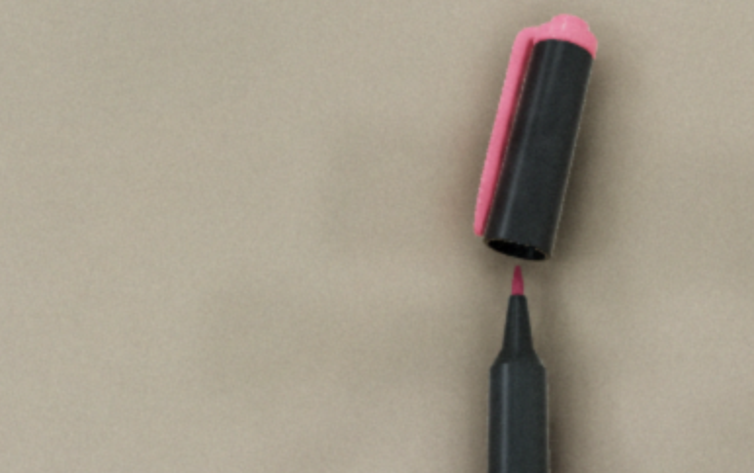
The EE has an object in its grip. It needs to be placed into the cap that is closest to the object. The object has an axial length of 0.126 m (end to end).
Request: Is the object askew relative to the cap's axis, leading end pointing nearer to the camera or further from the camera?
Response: Further

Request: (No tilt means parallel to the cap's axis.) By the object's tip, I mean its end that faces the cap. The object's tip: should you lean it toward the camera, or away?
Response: toward

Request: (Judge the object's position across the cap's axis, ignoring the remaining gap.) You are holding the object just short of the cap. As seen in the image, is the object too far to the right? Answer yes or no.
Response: Yes
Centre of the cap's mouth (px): [516, 250]
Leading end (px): [517, 265]
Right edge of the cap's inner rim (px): [545, 257]
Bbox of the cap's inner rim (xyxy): [488, 240, 545, 259]
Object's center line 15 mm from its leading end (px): [517, 364]
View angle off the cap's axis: 77 degrees
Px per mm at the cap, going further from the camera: 1.6
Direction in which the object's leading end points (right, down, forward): [0.03, -0.85, 0.52]
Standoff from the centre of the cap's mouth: 1.7 mm
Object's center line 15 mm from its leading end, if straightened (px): [494, 365]
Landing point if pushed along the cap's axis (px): [520, 254]
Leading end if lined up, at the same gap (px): [514, 261]
